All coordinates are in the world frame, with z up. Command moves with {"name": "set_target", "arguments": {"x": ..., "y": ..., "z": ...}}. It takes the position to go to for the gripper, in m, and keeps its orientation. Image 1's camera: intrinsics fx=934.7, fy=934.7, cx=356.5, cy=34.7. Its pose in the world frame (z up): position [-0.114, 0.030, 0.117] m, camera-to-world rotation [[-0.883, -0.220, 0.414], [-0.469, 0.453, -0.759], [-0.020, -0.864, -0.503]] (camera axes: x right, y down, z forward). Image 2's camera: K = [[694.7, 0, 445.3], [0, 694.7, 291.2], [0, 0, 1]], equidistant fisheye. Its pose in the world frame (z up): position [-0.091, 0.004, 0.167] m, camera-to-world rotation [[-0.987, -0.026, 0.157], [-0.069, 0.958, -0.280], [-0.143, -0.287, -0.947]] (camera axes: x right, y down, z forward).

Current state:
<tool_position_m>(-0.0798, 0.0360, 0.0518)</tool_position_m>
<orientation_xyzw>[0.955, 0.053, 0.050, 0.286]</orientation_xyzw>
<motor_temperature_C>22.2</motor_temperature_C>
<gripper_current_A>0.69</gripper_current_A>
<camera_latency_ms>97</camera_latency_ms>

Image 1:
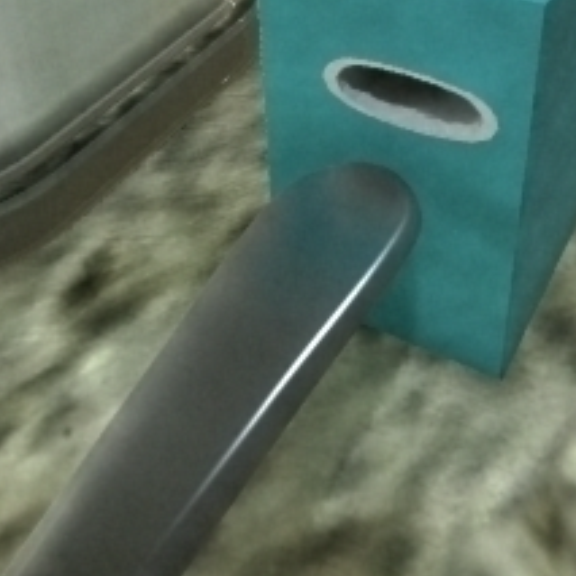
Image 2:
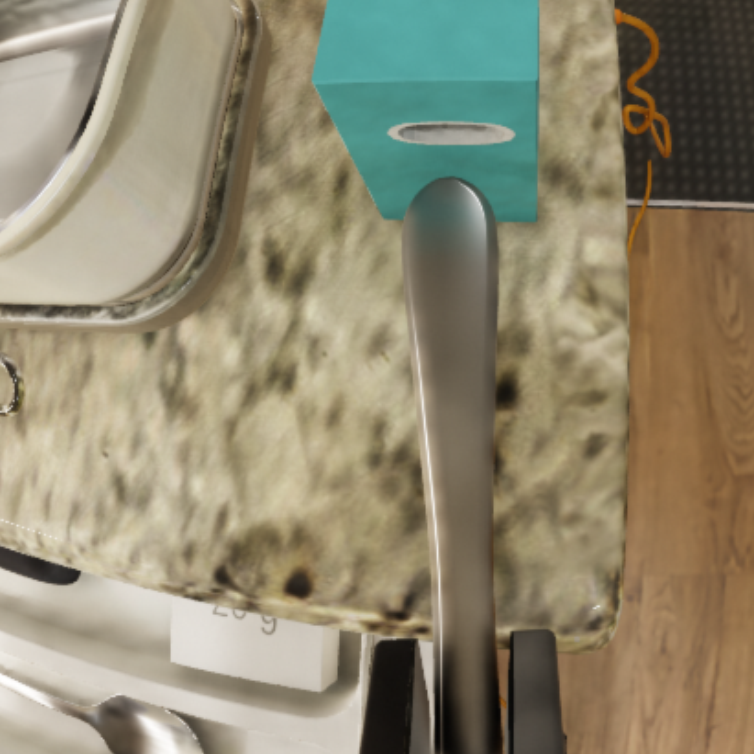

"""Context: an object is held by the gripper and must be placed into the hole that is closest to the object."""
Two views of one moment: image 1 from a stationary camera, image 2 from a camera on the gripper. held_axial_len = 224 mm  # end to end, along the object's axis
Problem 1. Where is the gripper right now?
(-0.0798, 0.0360, 0.0518)

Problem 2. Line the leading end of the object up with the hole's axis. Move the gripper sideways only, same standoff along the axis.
{"name": "set_target", "arguments": {"x": -0.0813, "y": 0.0360, "z": 0.0604}}

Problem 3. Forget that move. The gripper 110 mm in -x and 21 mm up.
{"name": "set_target", "arguments": {"x": -0.1898, "y": 0.0360, "z": 0.0728}}
